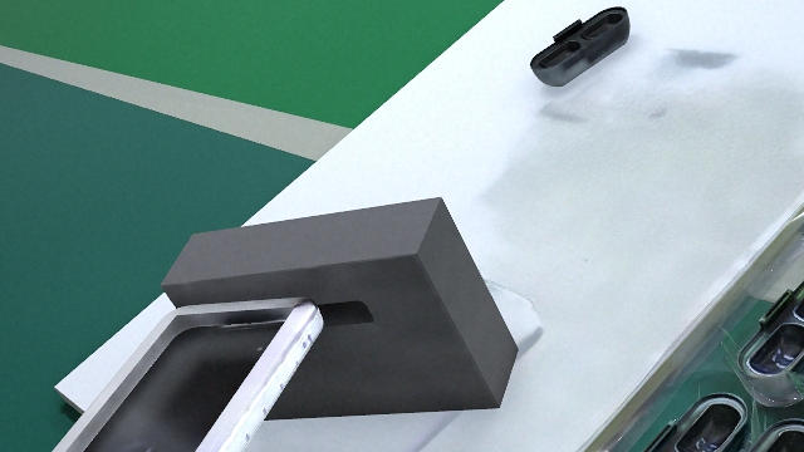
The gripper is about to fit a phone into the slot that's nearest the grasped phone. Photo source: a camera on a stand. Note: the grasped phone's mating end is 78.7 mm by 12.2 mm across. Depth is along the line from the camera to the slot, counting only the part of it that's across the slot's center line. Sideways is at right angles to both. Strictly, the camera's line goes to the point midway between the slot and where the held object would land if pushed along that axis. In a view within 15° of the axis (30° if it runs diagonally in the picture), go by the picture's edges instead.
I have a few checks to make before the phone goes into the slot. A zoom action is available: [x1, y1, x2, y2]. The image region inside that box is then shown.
[50, 22, 480, 452]
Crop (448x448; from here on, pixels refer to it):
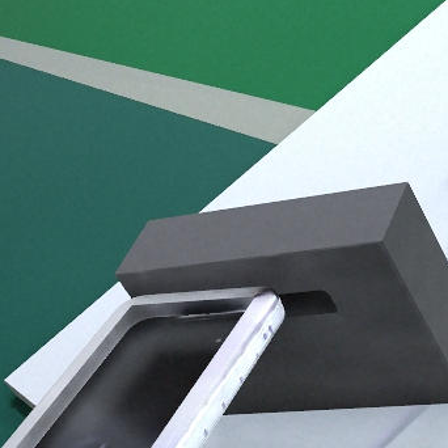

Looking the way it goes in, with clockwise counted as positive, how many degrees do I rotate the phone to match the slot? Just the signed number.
-3

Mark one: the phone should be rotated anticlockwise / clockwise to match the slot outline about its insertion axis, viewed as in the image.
anticlockwise

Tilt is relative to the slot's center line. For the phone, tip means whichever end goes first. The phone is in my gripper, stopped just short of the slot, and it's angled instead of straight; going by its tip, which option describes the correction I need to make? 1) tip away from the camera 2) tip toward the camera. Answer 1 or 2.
2

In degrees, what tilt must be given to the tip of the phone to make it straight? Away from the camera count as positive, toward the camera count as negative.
-7°

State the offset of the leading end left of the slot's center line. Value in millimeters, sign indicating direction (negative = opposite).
17

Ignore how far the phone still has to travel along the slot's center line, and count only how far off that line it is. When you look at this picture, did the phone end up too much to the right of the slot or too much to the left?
left

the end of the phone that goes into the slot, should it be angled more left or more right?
left

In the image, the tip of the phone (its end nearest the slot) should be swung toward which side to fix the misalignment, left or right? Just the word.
left
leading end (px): (207, 300)
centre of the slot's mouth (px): (250, 309)
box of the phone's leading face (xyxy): [135, 283, 283, 316]
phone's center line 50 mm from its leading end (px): (150, 377)
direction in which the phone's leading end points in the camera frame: [0.34, -0.54, 0.77]
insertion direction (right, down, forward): [0.30, -0.65, 0.69]
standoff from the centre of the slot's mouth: 3 mm
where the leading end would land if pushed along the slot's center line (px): (210, 295)
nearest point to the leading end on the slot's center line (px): (248, 313)
